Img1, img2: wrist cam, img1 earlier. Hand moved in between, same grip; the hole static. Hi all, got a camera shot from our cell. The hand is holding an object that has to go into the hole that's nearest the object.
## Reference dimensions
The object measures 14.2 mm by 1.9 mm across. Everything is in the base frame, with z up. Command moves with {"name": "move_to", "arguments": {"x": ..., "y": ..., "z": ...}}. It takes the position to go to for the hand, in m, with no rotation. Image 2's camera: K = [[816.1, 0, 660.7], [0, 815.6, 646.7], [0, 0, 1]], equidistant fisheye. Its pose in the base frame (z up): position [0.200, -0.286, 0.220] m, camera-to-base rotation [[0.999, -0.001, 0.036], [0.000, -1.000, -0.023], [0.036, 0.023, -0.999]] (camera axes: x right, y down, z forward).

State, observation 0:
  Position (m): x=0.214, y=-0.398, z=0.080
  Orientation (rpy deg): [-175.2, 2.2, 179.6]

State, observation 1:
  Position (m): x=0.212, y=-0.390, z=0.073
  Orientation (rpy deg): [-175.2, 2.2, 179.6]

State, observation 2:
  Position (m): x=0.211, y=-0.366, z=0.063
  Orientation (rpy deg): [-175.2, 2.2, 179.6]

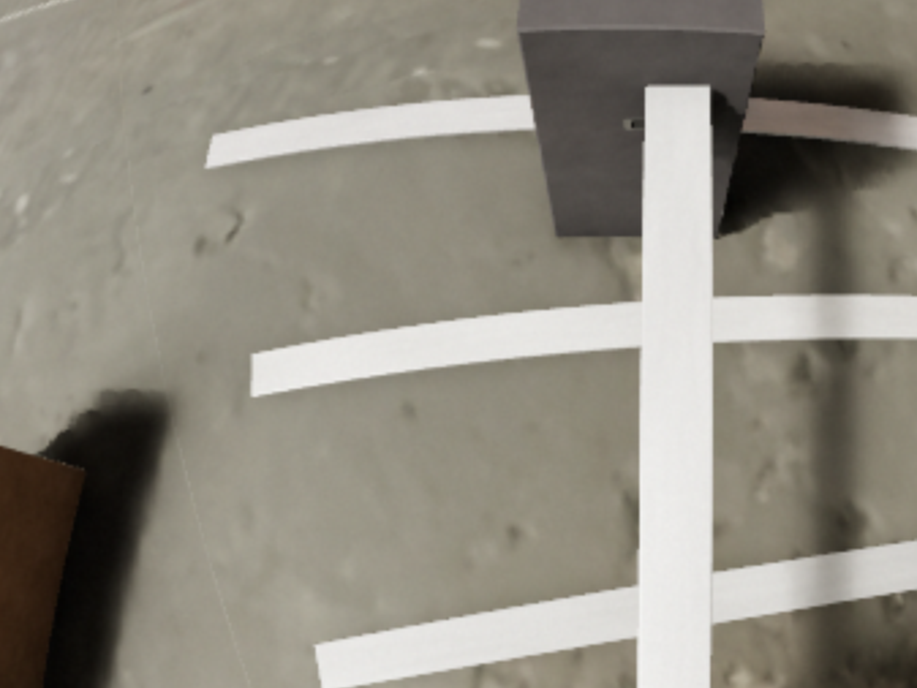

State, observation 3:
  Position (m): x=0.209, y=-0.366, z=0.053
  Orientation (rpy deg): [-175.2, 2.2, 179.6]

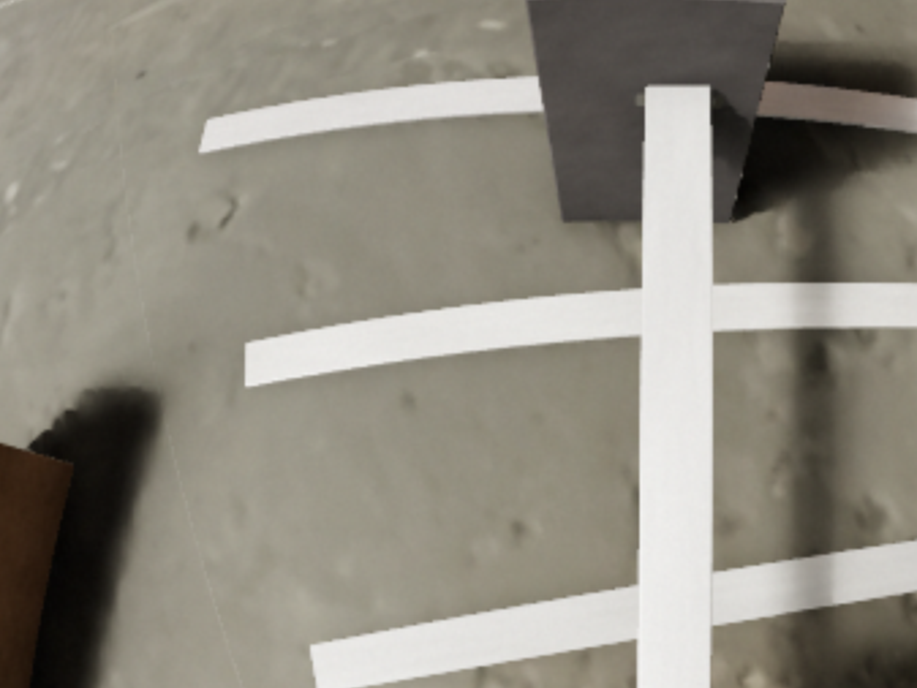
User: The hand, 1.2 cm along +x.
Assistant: {"name": "move_to", "arguments": {"x": 0.221, "y": -0.366, "z": 0.053}}

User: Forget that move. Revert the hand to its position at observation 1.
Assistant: {"name": "move_to", "arguments": {"x": 0.212, "y": -0.390, "z": 0.073}}

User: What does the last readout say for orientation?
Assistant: [-175.2, 2.2, 179.6]

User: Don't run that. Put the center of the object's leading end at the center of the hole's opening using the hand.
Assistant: {"name": "move_to", "arguments": {"x": 0.210, "y": -0.365, "z": 0.047}}
